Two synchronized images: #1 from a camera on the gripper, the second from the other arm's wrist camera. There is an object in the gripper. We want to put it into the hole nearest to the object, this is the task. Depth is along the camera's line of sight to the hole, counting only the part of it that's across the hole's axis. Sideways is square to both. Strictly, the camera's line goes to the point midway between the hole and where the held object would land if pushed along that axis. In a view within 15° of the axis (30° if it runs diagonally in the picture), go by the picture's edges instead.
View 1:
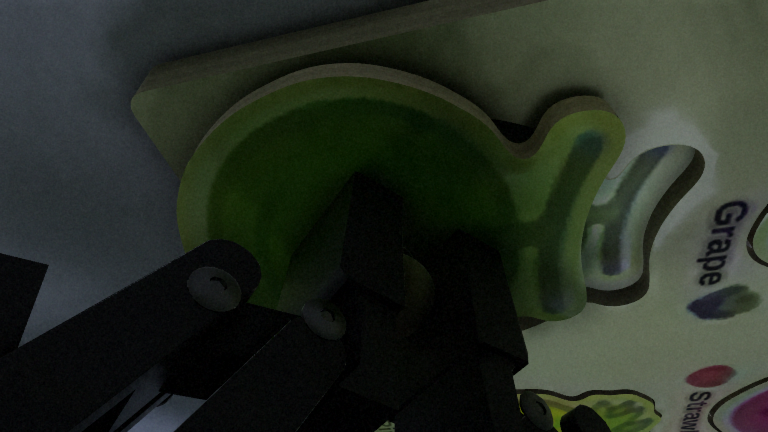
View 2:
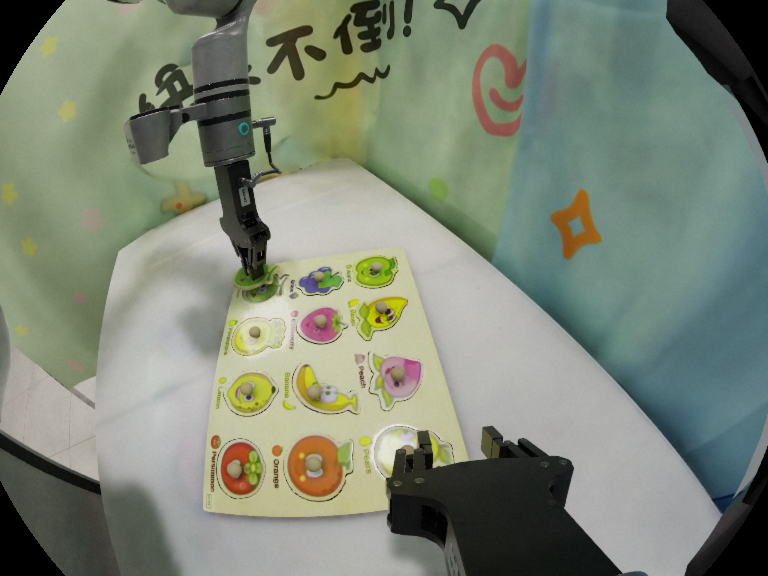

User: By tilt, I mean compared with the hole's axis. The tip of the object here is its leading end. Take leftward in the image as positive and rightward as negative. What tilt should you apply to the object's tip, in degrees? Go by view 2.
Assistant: -5°
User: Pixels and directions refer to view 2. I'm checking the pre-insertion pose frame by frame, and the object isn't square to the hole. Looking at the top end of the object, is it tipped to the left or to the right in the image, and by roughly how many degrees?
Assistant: To the right, about 5°
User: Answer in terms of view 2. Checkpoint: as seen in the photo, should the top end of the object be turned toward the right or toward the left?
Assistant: left
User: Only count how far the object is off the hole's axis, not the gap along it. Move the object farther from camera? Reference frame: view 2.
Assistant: No
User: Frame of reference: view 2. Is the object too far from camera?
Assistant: Yes
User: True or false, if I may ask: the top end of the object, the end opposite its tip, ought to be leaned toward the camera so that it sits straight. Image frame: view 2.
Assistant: True
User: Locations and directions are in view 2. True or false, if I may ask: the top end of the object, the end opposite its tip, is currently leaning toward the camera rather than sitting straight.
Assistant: False
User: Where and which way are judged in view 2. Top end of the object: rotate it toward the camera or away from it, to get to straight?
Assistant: Toward
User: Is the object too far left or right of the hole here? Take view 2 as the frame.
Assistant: left
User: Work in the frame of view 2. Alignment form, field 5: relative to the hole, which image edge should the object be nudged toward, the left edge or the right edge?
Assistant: Right edge
